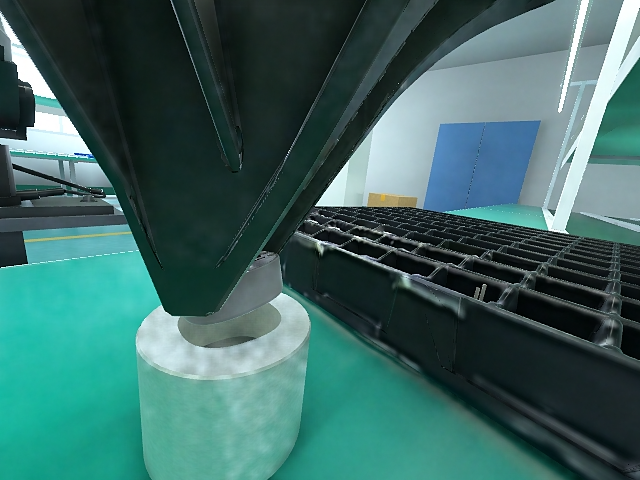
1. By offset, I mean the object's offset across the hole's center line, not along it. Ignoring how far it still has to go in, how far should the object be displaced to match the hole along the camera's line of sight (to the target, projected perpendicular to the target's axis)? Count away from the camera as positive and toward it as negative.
+4 mm
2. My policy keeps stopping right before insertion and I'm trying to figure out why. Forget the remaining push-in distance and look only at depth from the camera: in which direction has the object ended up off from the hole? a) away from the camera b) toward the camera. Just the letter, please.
b
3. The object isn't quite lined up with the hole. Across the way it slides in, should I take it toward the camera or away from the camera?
away
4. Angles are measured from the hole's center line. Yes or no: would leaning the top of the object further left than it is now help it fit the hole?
no
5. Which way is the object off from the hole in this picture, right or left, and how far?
Right, 1 mm
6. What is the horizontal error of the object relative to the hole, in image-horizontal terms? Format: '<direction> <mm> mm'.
right 1 mm
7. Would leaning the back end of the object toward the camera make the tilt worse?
No
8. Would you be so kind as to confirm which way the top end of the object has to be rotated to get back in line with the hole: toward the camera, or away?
Toward
